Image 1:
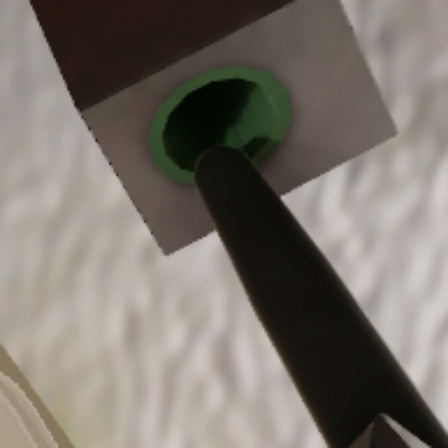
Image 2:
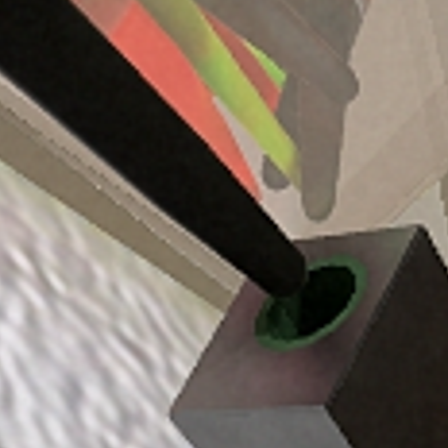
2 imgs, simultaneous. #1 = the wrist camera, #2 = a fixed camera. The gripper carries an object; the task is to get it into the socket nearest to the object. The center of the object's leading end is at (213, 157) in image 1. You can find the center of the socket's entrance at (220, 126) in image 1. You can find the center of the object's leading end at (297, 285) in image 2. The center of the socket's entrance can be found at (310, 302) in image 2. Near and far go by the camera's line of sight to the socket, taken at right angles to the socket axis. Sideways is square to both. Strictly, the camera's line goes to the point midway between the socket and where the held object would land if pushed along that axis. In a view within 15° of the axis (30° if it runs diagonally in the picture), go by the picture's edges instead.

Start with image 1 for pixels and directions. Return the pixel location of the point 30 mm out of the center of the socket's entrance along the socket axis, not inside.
(340, 360)
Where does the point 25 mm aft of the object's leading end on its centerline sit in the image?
(349, 377)
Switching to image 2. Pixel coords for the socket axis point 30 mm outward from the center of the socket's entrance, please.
(130, 26)
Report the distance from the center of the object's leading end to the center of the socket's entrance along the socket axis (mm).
0.8 mm
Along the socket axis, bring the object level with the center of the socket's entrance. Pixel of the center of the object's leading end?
(301, 291)
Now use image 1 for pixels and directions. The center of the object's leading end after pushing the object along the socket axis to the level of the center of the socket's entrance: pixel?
(210, 152)
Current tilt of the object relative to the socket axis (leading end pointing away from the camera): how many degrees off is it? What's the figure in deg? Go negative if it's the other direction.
-15
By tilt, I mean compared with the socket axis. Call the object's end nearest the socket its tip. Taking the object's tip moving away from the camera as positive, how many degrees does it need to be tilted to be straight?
15°
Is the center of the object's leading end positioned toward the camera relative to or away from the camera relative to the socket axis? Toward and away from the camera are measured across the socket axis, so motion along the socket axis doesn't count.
Away
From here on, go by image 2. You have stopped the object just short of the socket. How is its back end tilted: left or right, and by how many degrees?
Left, 13°
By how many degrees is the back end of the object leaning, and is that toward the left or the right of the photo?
13°, toward the left.
